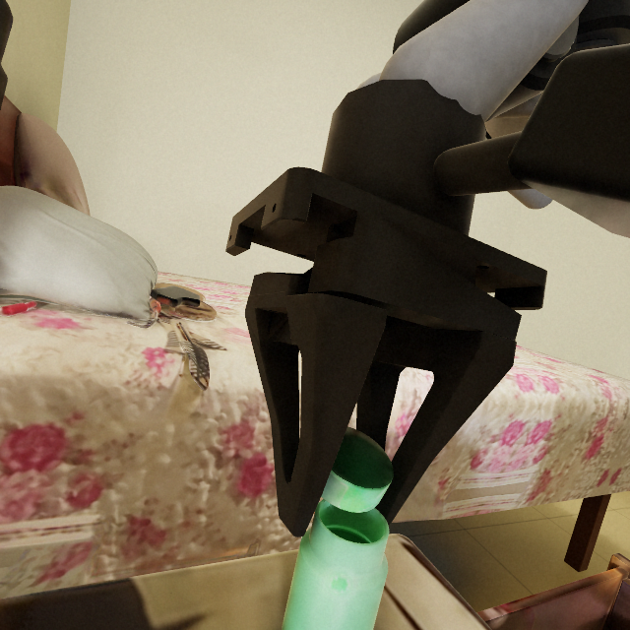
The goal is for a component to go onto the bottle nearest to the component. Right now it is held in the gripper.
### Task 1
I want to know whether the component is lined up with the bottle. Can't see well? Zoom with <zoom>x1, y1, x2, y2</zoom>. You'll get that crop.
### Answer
<zoom>250, 400, 430, 580</zoom>
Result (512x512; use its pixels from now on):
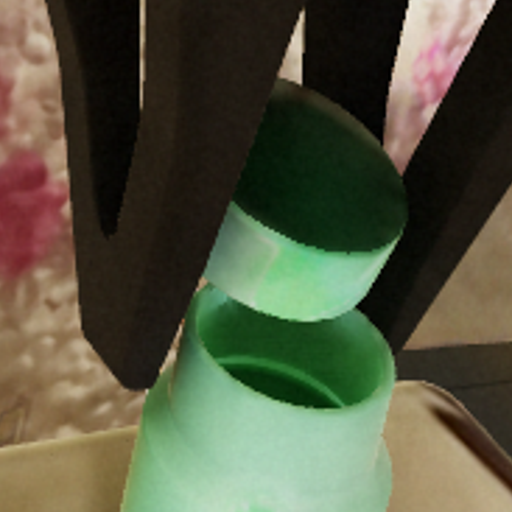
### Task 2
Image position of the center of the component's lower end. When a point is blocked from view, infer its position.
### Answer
x=261, y=219
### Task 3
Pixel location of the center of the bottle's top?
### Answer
x=290, y=335
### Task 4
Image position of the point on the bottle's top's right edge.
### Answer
x=397, y=370
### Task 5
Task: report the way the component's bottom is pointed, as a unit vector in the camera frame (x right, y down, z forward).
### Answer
[-0.37, 0.87, 0.33]
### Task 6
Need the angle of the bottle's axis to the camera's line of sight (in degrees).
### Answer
57°
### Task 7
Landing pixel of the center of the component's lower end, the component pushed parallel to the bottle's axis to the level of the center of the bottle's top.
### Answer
x=247, y=280
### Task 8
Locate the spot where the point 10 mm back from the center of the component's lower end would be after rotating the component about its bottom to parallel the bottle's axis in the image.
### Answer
x=277, y=144
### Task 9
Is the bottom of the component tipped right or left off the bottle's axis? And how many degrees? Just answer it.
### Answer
left, 13°
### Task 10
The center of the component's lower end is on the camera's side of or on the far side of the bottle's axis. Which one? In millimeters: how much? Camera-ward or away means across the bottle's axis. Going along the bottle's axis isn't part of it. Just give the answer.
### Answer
far side, 8.1 mm
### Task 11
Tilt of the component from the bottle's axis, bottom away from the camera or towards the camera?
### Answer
away
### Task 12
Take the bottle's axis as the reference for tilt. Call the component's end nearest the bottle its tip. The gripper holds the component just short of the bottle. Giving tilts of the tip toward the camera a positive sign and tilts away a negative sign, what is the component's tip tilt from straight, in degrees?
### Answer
-10°
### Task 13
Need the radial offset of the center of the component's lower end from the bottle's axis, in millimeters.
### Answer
10.4 mm
